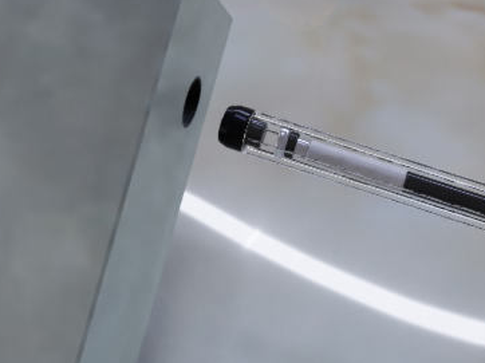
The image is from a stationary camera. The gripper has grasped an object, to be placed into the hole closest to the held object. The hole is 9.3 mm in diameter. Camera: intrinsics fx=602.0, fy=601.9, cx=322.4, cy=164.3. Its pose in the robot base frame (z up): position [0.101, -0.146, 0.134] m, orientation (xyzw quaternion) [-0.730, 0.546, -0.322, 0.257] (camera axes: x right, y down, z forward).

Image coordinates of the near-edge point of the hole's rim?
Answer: (185, 100)
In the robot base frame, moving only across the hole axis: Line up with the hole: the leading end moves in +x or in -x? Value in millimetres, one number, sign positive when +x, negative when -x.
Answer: 2
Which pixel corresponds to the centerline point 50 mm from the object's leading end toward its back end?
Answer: (474, 204)
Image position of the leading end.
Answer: (224, 123)
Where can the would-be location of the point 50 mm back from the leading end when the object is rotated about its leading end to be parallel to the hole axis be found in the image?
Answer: (476, 194)
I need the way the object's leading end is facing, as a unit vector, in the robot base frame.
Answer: [0.03, 1.00, 0.02]
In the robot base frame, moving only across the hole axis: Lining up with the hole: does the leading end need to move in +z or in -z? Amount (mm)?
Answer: +z, 1 mm
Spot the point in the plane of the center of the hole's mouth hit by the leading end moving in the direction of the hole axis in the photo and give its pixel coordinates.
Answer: (187, 113)
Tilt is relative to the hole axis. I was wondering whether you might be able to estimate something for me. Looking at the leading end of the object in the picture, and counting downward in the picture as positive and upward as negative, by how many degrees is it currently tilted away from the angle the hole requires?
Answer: -2°
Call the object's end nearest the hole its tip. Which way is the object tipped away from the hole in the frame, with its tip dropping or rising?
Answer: rising
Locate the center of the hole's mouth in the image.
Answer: (192, 102)
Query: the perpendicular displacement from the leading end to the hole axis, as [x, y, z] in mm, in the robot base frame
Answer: [2.3, 0.0, 1.1]
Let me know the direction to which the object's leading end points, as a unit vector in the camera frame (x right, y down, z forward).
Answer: [-0.95, -0.31, 0.04]
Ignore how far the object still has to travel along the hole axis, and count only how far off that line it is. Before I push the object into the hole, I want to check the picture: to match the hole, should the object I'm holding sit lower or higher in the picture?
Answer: higher
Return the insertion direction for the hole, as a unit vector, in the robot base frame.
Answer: [0.00, 1.00, 0.00]
